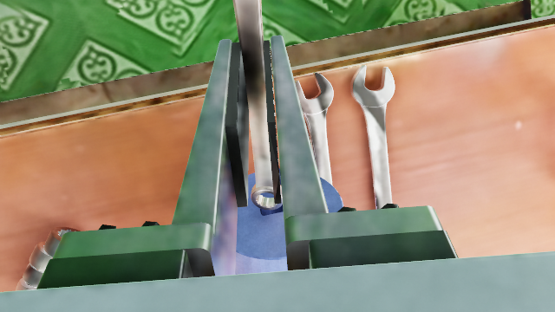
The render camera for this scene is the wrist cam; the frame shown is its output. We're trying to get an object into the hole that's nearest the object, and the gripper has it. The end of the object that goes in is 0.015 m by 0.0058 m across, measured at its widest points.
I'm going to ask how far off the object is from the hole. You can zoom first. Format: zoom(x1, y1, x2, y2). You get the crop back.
zoom(160, 60, 340, 240)
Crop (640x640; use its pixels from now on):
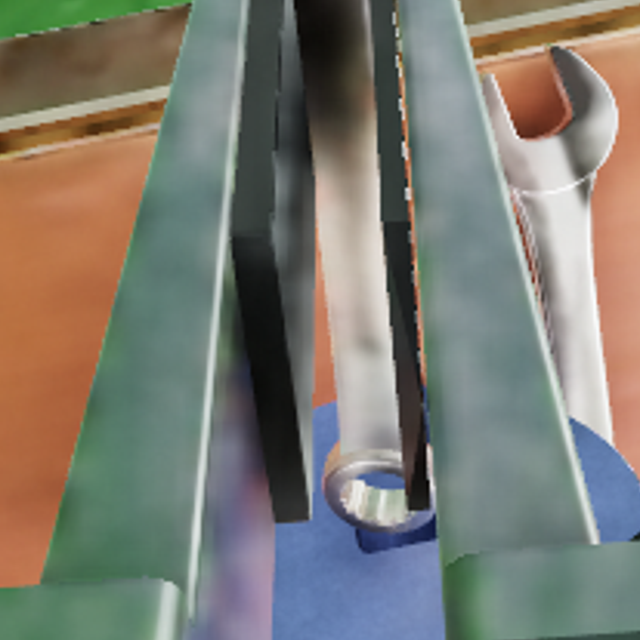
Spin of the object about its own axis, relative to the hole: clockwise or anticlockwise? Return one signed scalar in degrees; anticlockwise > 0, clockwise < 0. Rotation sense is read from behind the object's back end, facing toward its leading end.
-19
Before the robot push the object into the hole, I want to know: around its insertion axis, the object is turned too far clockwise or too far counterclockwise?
Too far clockwise
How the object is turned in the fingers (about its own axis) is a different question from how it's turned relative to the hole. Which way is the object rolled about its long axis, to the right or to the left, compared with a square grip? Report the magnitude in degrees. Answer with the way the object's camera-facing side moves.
Left, 9°
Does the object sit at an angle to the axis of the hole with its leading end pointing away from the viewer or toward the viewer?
Away
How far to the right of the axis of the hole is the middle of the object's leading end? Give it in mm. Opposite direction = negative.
-3.5
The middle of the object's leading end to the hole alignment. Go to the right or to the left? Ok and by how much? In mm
Right, 3.5 mm
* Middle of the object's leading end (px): (387, 520)
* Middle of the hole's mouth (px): (415, 526)
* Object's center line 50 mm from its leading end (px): (352, 217)
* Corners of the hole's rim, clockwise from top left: (351, 522), (469, 498), (481, 530), (360, 555)
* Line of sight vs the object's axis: 41°
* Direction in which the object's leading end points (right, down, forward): [0.06, 0.73, 0.68]
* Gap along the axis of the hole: 1.7 mm
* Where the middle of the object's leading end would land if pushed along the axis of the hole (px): (388, 530)
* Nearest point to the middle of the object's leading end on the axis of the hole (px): (414, 516)
